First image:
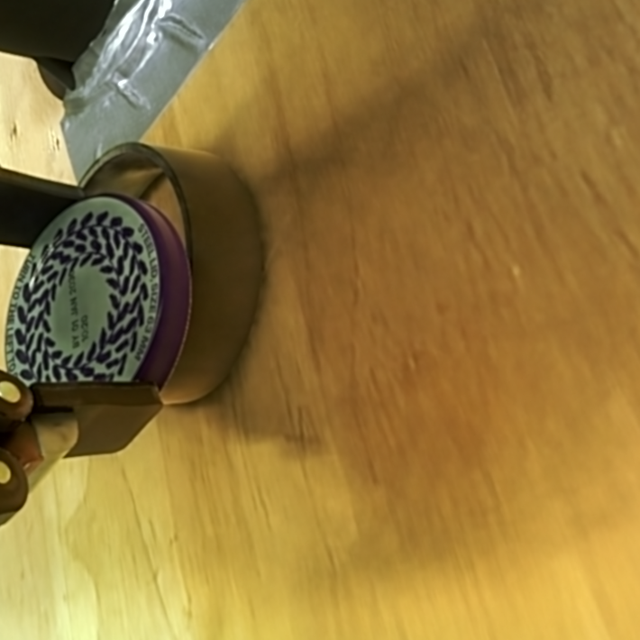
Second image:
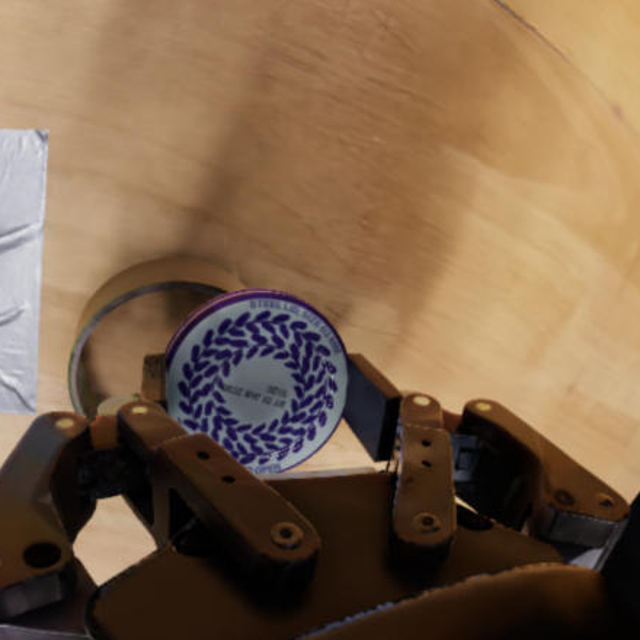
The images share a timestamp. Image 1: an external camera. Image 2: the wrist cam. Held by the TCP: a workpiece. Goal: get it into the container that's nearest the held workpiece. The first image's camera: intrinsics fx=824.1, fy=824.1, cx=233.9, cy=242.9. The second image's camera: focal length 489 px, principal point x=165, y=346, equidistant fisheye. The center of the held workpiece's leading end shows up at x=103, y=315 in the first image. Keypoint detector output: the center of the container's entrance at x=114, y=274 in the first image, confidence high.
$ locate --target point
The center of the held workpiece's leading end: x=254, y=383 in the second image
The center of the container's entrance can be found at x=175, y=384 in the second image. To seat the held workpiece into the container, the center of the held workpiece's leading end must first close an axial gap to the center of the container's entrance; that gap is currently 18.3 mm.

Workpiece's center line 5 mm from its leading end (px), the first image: x=88, y=312
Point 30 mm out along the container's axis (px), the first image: x=25, y=267
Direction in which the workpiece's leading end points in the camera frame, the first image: [0.64, 0.26, 0.72]
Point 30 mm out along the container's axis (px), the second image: x=180, y=431
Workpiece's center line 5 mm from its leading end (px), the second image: x=257, y=388
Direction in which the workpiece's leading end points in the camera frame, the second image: [-0.02, -0.24, 0.97]
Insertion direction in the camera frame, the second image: [-0.04, -0.45, 0.89]
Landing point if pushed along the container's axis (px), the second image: x=245, y=358
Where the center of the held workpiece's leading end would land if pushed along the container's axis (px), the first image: x=158, y=318
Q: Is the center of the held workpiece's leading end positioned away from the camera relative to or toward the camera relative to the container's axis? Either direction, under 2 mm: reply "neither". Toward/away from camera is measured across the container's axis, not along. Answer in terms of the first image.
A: Toward
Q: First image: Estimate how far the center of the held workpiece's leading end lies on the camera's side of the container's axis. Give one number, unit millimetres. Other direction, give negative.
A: 26
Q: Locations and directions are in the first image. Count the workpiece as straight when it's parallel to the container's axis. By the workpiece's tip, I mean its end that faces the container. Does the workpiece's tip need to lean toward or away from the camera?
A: It needs to lean toward the camera.
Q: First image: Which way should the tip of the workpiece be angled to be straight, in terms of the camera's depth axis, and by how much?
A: Toward the camera, 8.6°
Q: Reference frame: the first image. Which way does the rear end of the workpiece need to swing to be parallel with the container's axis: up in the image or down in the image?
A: Down
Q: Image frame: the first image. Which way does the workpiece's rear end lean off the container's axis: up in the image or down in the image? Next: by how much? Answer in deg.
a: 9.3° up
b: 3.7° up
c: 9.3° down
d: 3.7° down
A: a
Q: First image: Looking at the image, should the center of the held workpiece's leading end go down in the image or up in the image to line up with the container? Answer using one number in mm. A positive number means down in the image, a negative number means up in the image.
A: -12
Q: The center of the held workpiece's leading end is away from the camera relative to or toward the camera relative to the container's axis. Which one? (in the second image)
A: Toward
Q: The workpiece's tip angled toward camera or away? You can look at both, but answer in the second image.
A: away
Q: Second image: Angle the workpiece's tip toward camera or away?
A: toward
